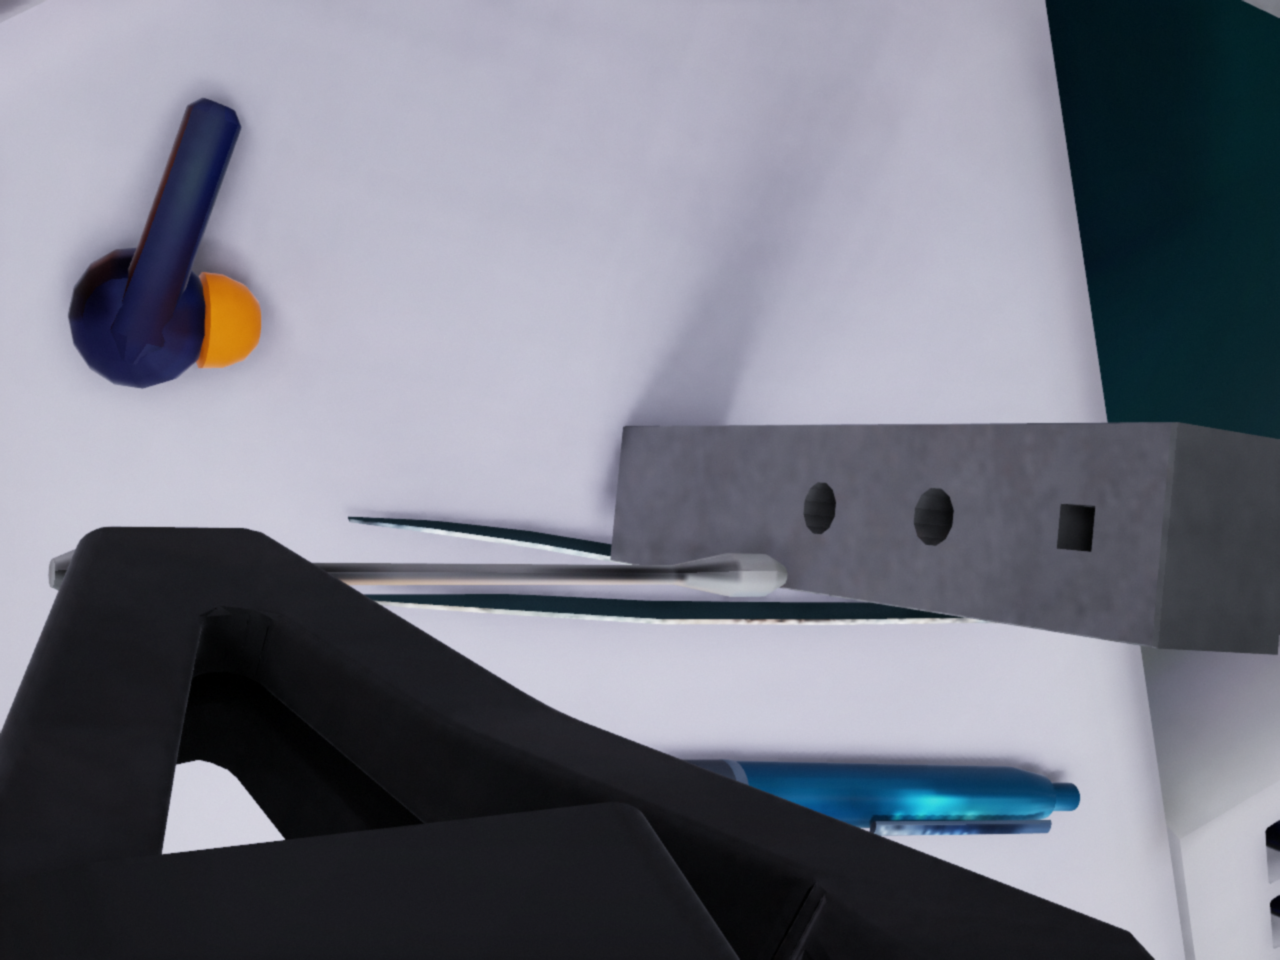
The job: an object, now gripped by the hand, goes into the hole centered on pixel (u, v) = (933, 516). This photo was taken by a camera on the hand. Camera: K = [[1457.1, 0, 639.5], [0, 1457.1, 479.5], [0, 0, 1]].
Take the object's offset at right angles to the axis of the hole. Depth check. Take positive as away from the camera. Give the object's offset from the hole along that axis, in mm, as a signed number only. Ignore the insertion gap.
+5.8

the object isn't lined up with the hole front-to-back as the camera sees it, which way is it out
back, away from the camera

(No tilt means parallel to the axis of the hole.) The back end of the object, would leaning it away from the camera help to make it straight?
Yes

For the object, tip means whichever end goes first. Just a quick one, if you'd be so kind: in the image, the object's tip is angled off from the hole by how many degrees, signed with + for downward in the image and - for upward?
-3°

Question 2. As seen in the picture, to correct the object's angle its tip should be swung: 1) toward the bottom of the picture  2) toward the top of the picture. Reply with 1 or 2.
1

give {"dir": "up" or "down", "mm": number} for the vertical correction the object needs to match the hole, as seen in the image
{"dir": "up", "mm": 7.6}

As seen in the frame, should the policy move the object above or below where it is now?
Above
